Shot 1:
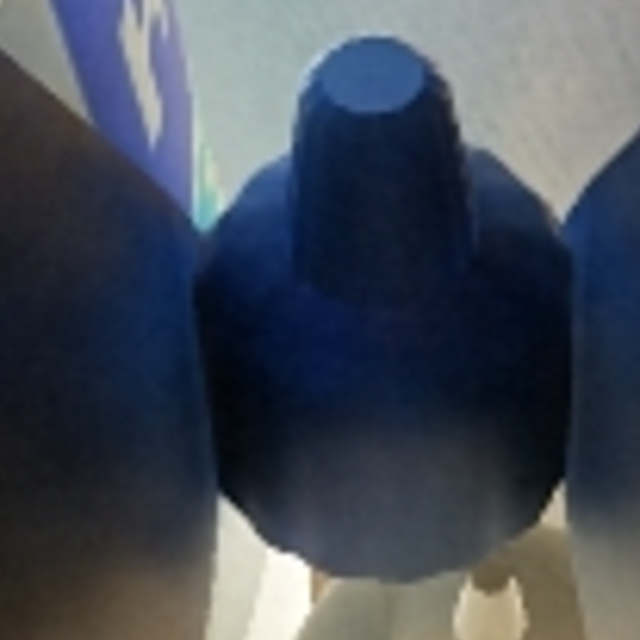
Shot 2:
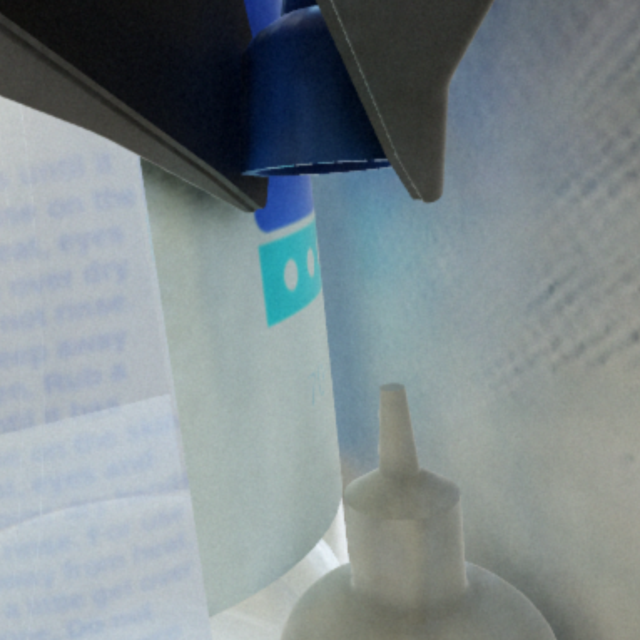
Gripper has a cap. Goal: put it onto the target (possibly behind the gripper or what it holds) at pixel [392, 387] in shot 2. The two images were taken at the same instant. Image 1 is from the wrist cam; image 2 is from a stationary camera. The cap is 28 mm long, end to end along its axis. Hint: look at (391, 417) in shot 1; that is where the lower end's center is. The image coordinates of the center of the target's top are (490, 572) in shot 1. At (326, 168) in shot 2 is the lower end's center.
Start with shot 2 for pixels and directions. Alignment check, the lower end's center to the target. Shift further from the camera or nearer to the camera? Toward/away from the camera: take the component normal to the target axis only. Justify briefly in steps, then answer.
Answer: Shot 2: lower end at (326, 168), target at (392, 387)
Shot 1: lower end at (391, 417), target at (490, 572)
Let g be the gap along the axis, d the offset away from shot 2's camera, and s the offset to the right in shot 2
s ≈ -5.2 mm
In shot 2 it looks 25.6 mm out along the axis: 0.94 g + 0.33 d + 0.01 s = 25.6
In shot 1 it looks 8.3 mm out along the axis: 0.33 g + 0.9 d + 0.3 s = 8.3
Solving: g = 26.9 mm, d = 1.1 mm
Answer: nearer

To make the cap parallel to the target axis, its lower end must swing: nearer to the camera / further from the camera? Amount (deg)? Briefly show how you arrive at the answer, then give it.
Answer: If it were straight, the cap would be seen about 87° from end-on
It's seen about 94° from end-on
Its rear end leans 94 - 87 = 7° further from the camera, so its lower end points nearer to the camera
Answer: further, 7 degrees

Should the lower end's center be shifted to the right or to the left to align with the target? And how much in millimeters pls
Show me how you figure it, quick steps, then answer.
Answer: Lower end at (326, 168), target at (392, 387)
Gap along the axis ≈ 26.7 mm
Pushed straight on, it lands at (348, 386)
Its miss has a component of 43.8 px to the left
Scale that way ≈ 8.42 px/mm
Offset = 43.8 / 8.42 = 5.2 mm
Answer: right, 5.2 mm
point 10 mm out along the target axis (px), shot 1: (490, 519)
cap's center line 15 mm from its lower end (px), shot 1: (382, 252)
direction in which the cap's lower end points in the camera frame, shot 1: [0.06, 0.48, 0.88]
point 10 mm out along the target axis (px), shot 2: (385, 306)
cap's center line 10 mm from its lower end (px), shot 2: (323, 79)
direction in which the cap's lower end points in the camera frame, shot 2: [0.06, 0.99, 0.12]
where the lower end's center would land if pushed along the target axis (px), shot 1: (409, 580)
